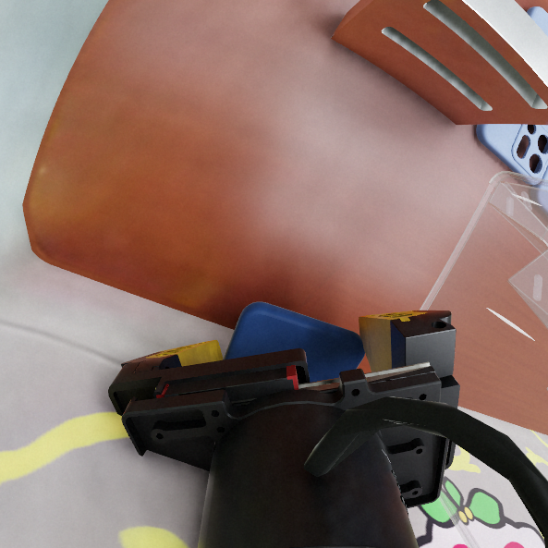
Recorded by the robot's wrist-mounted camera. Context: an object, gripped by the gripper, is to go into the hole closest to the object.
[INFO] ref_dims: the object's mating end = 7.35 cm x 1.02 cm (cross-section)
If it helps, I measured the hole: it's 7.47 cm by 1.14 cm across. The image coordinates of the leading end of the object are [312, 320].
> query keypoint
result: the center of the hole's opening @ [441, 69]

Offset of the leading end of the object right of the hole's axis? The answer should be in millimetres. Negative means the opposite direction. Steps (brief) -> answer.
Leading end at [312, 320], hole at [441, 69]
Gap along the axis ≈ 154.6 mm
Pushed straight in, it lands at [445, 69]
Its miss has a component of 4.0 px right
Scale that way ≈ 1.93 px/mm
Offset = 4.0 / 1.93 = 2.1 mm
Answer: 2.1
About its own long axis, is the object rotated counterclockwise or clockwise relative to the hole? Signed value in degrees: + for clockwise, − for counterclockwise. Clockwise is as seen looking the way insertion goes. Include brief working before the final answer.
Across its leading end, its midline runs from [257, 302] to [362, 337]
Matched to the hole, that would run from [257, 304] to [361, 334]
So it's rolled about 4° counterclockwise
Answer: -4
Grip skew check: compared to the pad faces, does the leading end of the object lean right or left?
right
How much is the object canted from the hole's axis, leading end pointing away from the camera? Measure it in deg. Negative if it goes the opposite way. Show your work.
Leading end at [312, 320]
10 mm back along its center line: [305, 335]
If it were straight, that would be at [304, 336]
The difference has a component of 1.0 px away from the camera
At about 0.59 px/mm, that's 1.0 / 0.59 = 1.7 mm
Its rear end leans asin(1.7 / 10) = 10° that way, so its leading end points towards the camera
Answer: -10
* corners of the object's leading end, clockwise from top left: [258, 298], [360, 332], [364, 342], [257, 307]
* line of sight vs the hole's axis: 61°
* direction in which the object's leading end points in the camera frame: [0.40, -0.77, -0.49]
